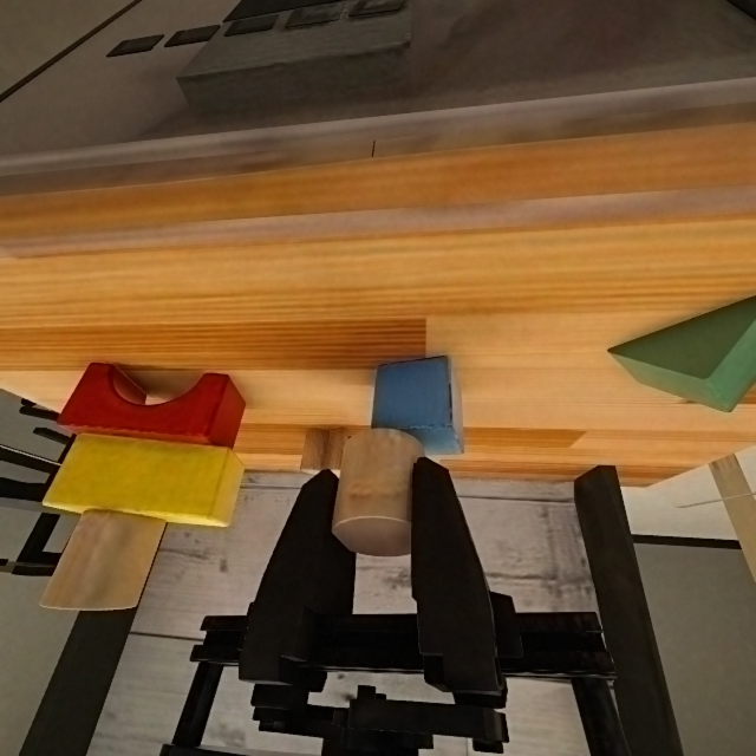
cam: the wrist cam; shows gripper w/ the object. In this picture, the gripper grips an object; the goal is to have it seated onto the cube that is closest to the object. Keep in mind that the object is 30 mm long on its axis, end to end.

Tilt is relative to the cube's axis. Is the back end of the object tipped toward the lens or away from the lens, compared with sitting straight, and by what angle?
Toward the lens, 17°
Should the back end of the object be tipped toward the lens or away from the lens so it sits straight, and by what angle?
Away from the lens, 17°
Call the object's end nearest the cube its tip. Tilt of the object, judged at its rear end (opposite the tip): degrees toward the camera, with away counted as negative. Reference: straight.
17°
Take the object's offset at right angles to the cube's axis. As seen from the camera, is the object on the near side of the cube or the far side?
near
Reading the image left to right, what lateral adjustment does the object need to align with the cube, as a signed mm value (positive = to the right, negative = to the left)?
+13.0 mm
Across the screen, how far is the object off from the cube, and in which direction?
13.0 mm to the left
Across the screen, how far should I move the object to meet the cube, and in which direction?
13.0 mm to the right
